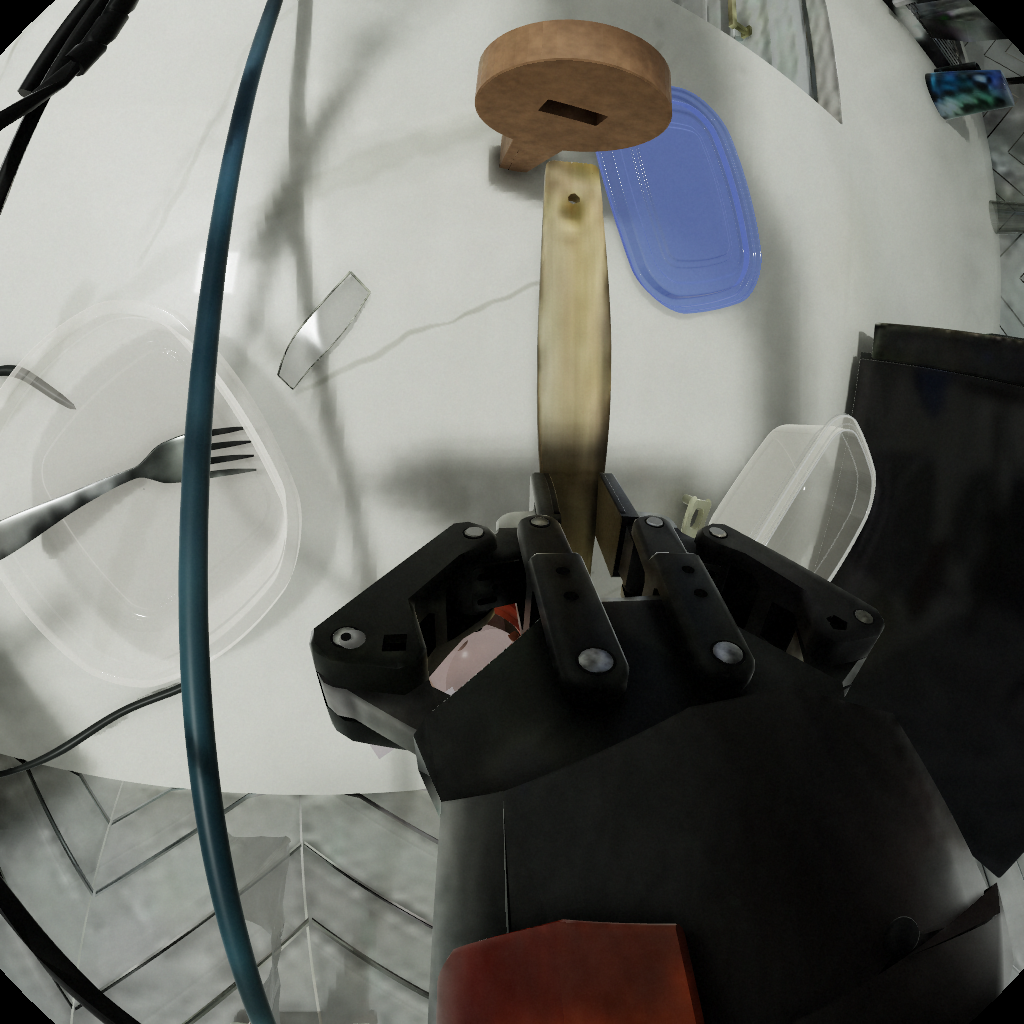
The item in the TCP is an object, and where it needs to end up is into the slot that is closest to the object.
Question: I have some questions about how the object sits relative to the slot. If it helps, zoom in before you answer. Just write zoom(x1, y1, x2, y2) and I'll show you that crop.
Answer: zoom(380, 20, 720, 360)
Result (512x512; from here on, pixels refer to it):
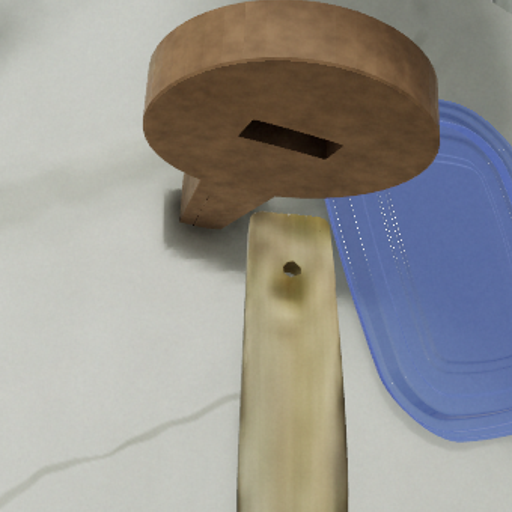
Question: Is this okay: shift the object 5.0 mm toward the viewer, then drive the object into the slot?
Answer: No. Swing the object's rear end 11 deg away from the viewer, pivoting on its leading end. Roll it 17 deg clockwise, as seen from its rear end. Then make that move, and guide it straight in.
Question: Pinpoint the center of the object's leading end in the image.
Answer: [289, 218]
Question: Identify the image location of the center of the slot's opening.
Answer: [291, 139]
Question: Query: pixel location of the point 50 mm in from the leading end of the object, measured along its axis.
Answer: [285, 375]
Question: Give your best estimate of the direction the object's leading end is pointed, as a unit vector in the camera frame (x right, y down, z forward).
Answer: [0.06, -0.99, -0.11]
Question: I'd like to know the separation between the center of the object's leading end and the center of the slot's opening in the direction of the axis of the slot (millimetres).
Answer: 24.1 mm
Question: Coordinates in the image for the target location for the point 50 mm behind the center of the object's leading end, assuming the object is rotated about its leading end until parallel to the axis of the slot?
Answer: [280, 385]
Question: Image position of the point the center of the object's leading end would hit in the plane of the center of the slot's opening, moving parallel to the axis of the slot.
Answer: [292, 148]
